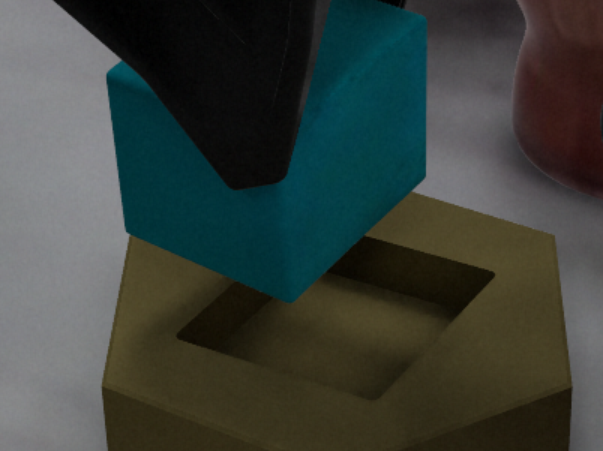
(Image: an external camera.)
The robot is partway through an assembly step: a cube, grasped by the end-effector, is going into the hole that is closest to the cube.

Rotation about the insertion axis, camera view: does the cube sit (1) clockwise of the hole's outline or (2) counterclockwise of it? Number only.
1
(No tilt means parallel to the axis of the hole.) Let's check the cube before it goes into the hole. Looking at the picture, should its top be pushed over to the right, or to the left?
Right
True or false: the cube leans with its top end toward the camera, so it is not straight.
True
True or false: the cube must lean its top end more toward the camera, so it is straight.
False
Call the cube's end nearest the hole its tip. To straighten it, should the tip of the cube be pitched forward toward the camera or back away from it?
The tip should be pitched forward toward the camera.
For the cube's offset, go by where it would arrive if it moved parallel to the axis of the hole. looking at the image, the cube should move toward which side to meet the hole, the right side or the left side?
the right side
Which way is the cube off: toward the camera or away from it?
Away from the camera, 5.0 mm.
